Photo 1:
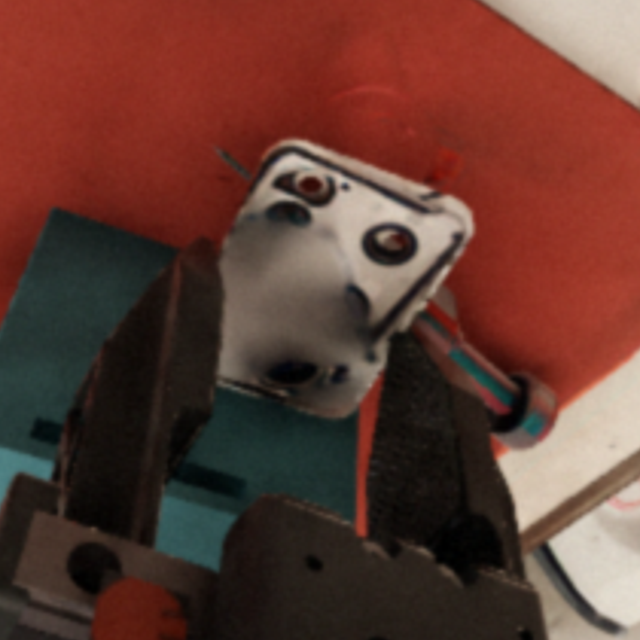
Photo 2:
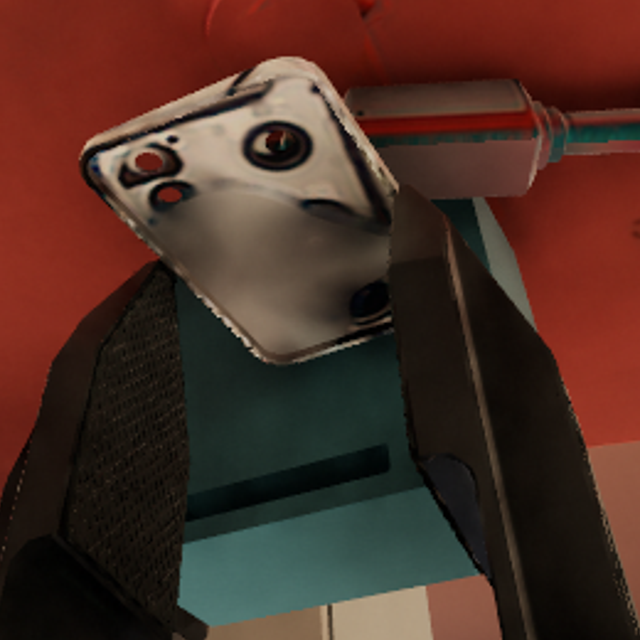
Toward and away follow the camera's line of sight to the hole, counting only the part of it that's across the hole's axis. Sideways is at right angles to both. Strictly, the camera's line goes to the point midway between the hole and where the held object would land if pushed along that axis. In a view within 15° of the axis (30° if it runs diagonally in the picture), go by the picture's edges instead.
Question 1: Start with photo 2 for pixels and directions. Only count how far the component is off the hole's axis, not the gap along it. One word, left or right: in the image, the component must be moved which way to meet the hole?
left

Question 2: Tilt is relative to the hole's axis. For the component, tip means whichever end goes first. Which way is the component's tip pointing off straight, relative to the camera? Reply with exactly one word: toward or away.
away

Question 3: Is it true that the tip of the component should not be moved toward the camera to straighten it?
No

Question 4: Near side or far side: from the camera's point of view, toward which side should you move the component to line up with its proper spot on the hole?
Near side

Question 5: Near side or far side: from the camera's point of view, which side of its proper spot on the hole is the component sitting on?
Far side

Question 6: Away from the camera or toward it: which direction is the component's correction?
Toward the camera.
